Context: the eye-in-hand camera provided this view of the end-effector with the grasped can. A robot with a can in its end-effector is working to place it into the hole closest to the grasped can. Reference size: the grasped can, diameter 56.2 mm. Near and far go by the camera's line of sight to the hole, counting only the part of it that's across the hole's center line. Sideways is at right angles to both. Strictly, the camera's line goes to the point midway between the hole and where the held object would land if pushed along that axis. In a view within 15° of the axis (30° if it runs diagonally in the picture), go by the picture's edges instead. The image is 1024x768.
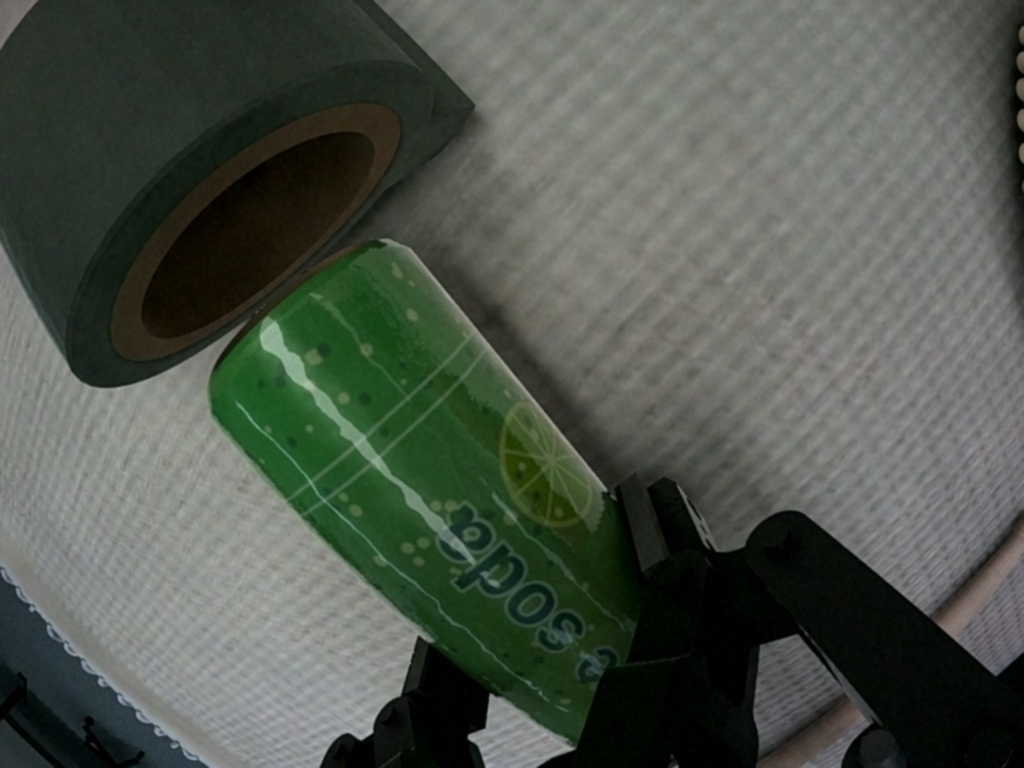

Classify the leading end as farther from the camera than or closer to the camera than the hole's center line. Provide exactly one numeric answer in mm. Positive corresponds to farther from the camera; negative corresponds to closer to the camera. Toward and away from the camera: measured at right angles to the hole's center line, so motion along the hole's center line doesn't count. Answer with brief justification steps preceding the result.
Leading end at [292, 311], hole at [262, 240]
Gap along the axis ≈ 14.6 mm
Pushed straight in, it lands at [252, 262]
Its miss has a component of 10.4 px farther from the camera
Scale that way ≈ 1.48 px/mm
Offset = 10.4 / 1.48 = 7.0 mm
Answer: 7.0

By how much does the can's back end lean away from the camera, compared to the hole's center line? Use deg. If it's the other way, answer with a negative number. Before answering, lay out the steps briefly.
If it were straight, the can would be seen about 78° from end-on
It's seen about 80° from end-on
Its back end leans 80 - 78 = 2° farther from the camera, so its leading end points closer to the camera
Answer: 2

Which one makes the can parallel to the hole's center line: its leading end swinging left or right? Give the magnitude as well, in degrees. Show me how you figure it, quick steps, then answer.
Leading end at [292, 311]
50 mm back along its center line: [440, 484]
If it were straight, that would be at [443, 482]
The difference has a component of 3.3 px left
At about 4.46 px/mm, that's 3.3 / 4.46 = 0.7 mm
Its back end leans asin(0.7 / 50) = 1° that way, so its leading end points right
Answer: Left, 1°
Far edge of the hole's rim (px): [283, 271]
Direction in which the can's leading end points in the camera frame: [-0.62, -0.76, -0.20]
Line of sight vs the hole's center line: 70°
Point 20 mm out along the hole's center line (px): [320, 312]
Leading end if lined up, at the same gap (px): [304, 292]
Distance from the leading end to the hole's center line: 8.3 mm
